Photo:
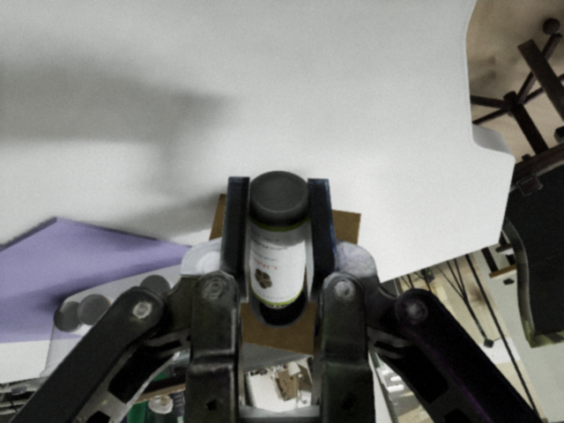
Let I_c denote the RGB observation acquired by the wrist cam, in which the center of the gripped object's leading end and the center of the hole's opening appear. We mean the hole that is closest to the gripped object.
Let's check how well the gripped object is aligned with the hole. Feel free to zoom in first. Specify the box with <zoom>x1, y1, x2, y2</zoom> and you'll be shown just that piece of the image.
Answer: <zoom>160, 153, 430, 423</zoom>
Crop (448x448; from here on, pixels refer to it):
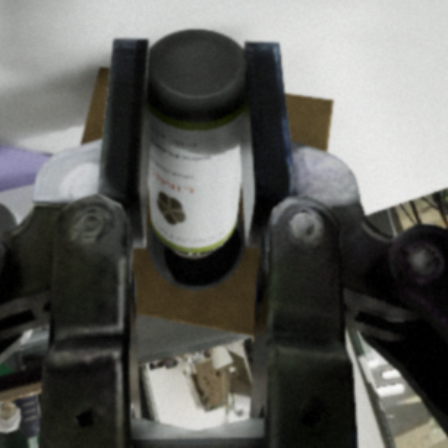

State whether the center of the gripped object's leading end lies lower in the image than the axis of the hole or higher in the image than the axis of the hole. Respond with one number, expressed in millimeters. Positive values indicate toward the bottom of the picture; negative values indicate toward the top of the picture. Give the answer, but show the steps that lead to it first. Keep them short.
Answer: Leading end at (193, 232), hole at (196, 239)
Gap along the axis ≈ 9.5 mm
Pushed straight in, it lands at (196, 237)
Its miss has a component of 2.1 px toward the top of the picture
Scale that way ≈ 3.38 px/mm
Offset = 2.1 / 3.38 = 0.6 mm
Answer: -0.6

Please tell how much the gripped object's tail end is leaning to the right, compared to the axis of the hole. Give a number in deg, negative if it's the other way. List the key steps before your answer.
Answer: Leading end at (193, 232)
50 mm back along its center line: (195, 124)
If it were straight, that would be at (172, 199)
The difference has a component of 21.2 px to the right
At about 4.47 px/mm, that's 21.2 / 4.47 = 4.7 mm
Its tail end leans asin(4.7 / 50) = 5° that way, so its leading end points to the left
Answer: +5

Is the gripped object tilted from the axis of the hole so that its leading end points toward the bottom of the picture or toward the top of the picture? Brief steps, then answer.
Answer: Leading end at (193, 232)
50 mm back along its center line: (195, 124)
If it were straight, that would be at (172, 199)
The difference has a component of 78.8 px toward the top of the picture
At about 4.38 px/mm, that's 78.8 / 4.38 = 18.0 mm
Its tail end leans asin(18.0 / 50) = 21° that way, so its leading end points toward the bottom of the picture
Answer: Down

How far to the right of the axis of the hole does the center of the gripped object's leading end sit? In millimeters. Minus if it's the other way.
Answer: 0.0

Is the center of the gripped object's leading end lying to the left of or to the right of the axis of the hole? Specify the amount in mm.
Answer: 0.0 mm

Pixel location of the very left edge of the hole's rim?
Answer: (151, 240)

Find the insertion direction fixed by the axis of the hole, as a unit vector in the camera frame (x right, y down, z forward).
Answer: [0.08, 0.33, 0.94]

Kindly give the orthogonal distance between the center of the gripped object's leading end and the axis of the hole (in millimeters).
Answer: 0.6 mm
